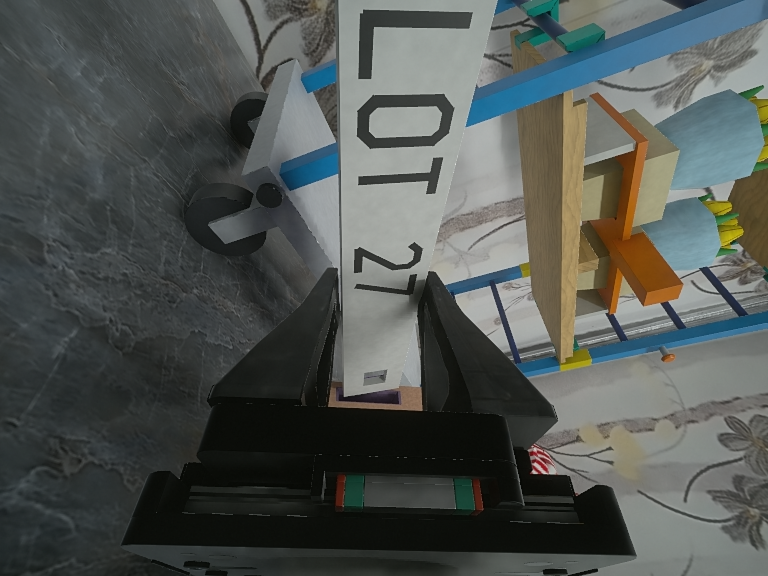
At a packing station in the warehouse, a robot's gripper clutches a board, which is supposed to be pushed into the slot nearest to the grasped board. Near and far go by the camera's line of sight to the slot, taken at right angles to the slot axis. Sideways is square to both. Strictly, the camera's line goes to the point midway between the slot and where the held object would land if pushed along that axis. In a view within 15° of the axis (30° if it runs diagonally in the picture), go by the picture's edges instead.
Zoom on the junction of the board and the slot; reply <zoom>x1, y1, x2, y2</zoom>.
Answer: <zoom>290, 230, 490, 430</zoom>
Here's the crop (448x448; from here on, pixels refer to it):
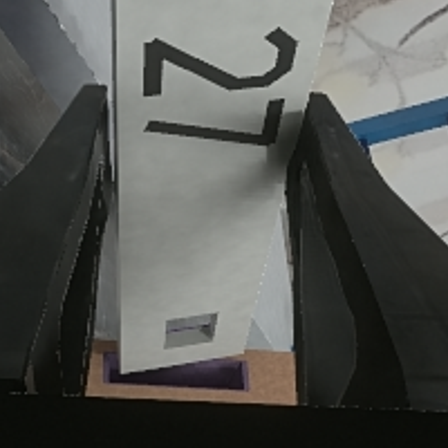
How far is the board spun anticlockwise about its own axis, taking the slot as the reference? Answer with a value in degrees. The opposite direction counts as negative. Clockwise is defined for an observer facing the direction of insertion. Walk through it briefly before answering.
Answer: Across its leading end, its midline runs from [118, 365] to [241, 345]
Matched to the slot, that would run from [118, 356] to [242, 354]
So it's rolled about 9° anticlockwise
Answer: 9
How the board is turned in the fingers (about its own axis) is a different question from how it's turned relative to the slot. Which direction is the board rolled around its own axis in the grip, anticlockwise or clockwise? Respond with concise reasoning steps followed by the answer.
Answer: Across its leading end, its midline runs from [118, 365] to [241, 345]
Square in the fingers, that would run from [118, 352] to [243, 358]
So it's rolled about 12° anticlockwise
Answer: Anticlockwise
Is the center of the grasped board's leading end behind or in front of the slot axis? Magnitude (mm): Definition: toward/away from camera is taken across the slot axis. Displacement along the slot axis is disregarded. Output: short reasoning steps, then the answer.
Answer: Leading end at [181, 355], slot at [177, 371]
Gap along the axis ≈ 3.5 mm
Pushed straight in, it lands at [178, 361]
Its miss has a component of 9.6 px away from the viewer
Scale that way ≈ 3.3 px/mm
Offset = 9.6 / 3.3 = 2.9 mm
Answer: Behind, 2.9 mm
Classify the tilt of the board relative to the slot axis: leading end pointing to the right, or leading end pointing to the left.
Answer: Right
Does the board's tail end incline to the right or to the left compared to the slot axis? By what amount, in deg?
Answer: Left, 8°
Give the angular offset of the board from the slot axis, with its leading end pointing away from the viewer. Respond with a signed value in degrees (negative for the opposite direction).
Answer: 7
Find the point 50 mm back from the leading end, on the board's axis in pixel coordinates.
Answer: [191, 264]
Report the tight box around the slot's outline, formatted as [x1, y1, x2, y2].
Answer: [108, 352, 244, 390]
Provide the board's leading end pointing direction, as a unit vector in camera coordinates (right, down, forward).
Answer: [-0.08, 0.62, 0.78]
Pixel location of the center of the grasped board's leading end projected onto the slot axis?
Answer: [180, 365]
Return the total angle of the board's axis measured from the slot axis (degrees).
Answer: 11°
